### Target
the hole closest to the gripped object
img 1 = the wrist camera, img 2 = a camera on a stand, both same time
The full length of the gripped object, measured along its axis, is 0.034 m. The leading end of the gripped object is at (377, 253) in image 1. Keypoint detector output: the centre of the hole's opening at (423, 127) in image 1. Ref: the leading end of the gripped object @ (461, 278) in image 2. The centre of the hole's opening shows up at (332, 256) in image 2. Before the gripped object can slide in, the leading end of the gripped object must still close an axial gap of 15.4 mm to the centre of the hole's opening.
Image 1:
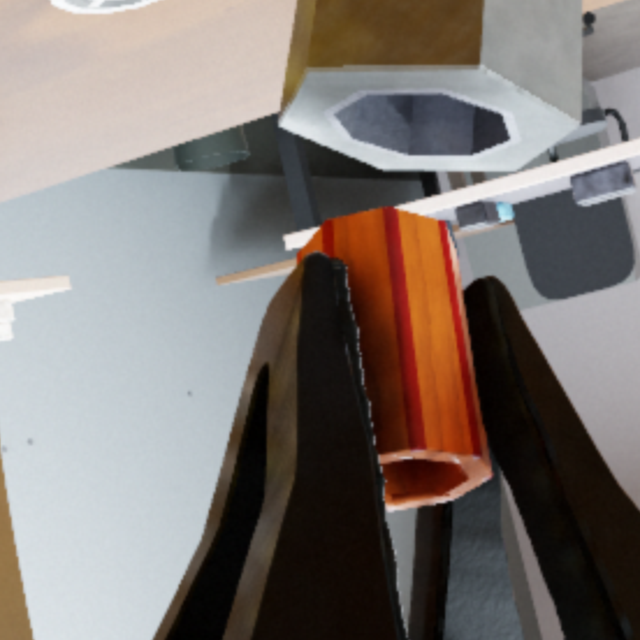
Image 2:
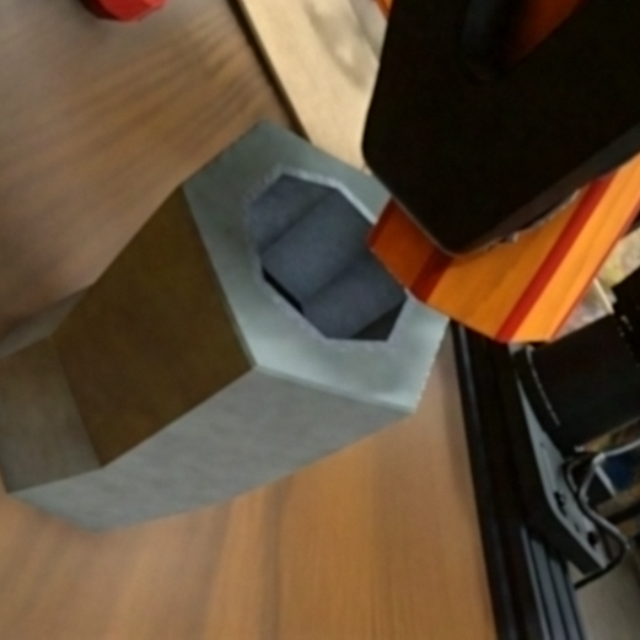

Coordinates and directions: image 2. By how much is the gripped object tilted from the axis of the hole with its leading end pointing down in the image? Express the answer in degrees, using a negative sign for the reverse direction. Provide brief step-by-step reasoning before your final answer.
Leading end at (461, 278)
10 mm back along its center line: (511, 198)
If it were straight, that would be at (534, 227)
The difference has a component of 36.2 px up in the image
At about 10.12 px/mm, that's 36.2 / 10.12 = 3.6 mm
Its tail end leans asin(3.6 / 10) = 21° that way, so its leading end points down in the image
Final answer: 21
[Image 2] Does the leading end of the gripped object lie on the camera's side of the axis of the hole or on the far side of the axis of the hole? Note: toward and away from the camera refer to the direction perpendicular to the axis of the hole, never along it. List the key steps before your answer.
Image 2: leading end at (461, 278), hole at (332, 256)
Image 1: leading end at (377, 253), hole at (423, 127)
Let g be the gap along the axis, d the offset away from image 2's camera, and s the offset downward in image 2
s ≈ 10.5 mm
In image 2 it looks 8.7 mm out along the axis: 0.78 g + 0.62 d - 0.05 s = 8.7
In image 1 it looks -4.7 mm across the axis (right is positive): 1.0 d - 0.02 s = -4.7
Solving: g = 15.4 mm, d = -4.5 mm
Final answer: Camera's side
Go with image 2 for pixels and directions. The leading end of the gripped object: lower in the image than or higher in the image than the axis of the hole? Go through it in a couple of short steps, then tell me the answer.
Leading end at (461, 278), hole at (332, 256)
Gap along the axis ≈ 15.4 mm
Pushed straight in, it lands at (367, 341)
Its miss has a component of 89.9 px down in the image
Scale that way ≈ 8.53 px/mm
Offset = 89.9 / 8.53 = 10.5 mm
Final answer: Lower
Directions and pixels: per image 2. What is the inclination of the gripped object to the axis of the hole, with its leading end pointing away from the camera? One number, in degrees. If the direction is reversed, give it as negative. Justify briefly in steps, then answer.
If it were straight, the gripped object would be seen about 59° from end-on
It's seen about 70° from end-on
Its tail end leans 70 - 59 = 11° away from the camera, so its leading end points towards the camera
Final answer: -11
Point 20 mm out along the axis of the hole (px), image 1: (409, 273)
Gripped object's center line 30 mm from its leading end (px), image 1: (398, 453)
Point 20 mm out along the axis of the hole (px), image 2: (447, 163)
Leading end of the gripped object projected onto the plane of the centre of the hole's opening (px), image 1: (388, 149)
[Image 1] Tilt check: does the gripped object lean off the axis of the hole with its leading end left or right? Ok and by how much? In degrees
Left, 10°
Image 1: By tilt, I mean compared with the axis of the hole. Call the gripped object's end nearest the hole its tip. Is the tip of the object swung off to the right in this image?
No.
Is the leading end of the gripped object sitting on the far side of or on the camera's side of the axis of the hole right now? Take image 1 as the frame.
Far side
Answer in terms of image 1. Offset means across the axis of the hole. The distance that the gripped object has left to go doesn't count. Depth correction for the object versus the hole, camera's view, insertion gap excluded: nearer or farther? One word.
nearer
